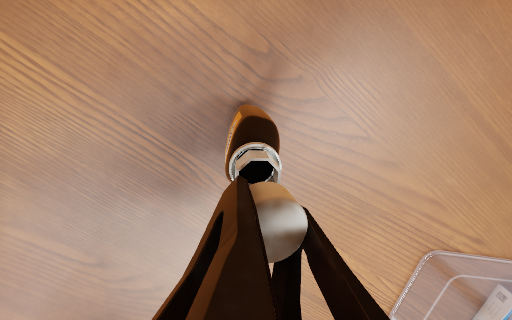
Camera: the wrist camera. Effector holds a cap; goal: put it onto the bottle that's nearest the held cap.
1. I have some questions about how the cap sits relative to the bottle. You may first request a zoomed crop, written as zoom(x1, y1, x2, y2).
zoom(210, 150, 360, 300)
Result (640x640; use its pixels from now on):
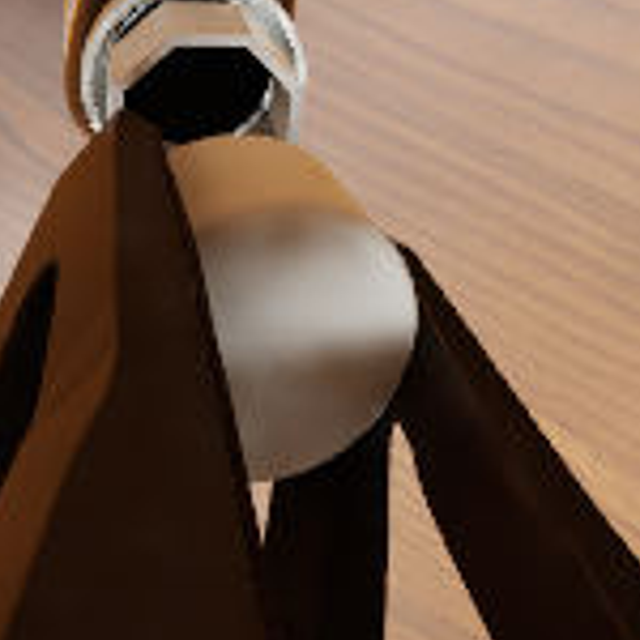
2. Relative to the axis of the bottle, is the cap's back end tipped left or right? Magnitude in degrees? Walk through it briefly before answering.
Leading end at (225,268)
10 mm back along its center line: (253,318)
If it were straight, that would be at (239,326)
The difference has a component of 15.9 px right
At about 10.58 px/mm, that's 15.9 / 10.58 = 1.5 mm
Its back end leans asin(1.5 / 10) = 9° that way, so its leading end points left
Answer: Right, 9°
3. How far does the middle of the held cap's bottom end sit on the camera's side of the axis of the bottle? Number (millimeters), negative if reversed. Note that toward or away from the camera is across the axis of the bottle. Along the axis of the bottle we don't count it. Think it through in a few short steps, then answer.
Leading end at (225,268), bottle at (206,124)
Gap along the axis ≈ 18.8 mm
Pushed straight on, it lands at (205,182)
Its miss has a component of 55.6 px away from the camera
Scale that way ≈ 7.42 px/mm
Offset = 55.6 / 7.42 = 7.5 mm
Answer: -7.5
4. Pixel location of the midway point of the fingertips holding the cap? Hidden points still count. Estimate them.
(244,227)
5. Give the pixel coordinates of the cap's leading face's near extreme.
(192,140)
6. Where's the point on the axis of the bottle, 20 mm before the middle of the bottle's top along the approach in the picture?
(228,208)
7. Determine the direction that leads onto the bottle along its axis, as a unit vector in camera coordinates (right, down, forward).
[-0.10, -0.34, 0.93]
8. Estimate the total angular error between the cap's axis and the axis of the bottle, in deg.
9°
